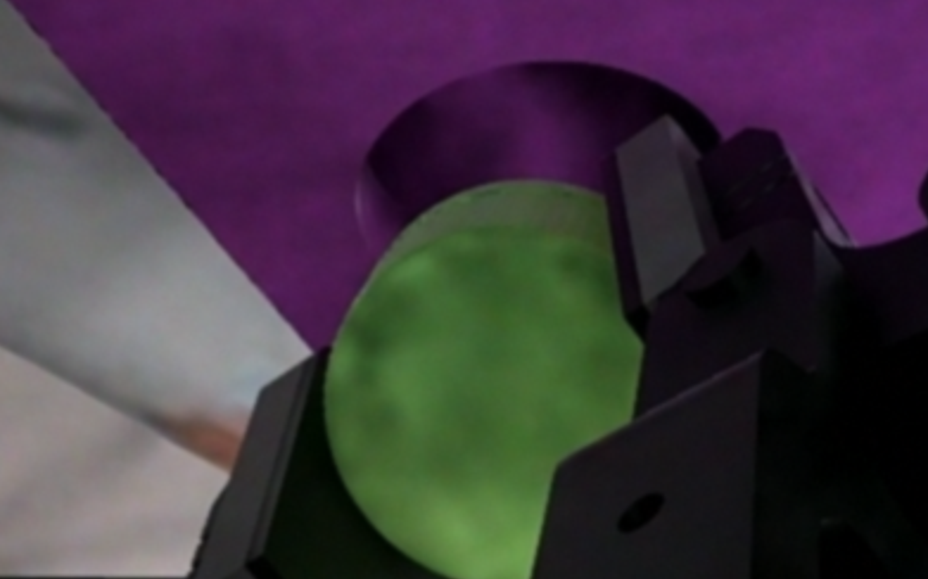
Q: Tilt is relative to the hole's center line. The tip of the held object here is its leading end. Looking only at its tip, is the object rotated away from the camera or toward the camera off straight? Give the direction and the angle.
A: Away from the camera, 34.1°
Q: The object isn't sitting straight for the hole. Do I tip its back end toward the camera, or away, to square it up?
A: Away
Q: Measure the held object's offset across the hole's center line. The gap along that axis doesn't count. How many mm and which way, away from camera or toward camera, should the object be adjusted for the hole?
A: 4.4 mm toward the camera.
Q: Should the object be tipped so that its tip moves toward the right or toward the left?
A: Its tip should move toward the left.
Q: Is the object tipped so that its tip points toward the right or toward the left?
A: Its tip points toward the right.
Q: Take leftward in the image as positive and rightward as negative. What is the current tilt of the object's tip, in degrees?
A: -6.0°
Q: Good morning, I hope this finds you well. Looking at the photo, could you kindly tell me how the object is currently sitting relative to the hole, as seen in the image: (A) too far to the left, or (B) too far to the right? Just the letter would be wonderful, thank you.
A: A
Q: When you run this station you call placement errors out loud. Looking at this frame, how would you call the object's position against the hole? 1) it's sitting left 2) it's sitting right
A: 1
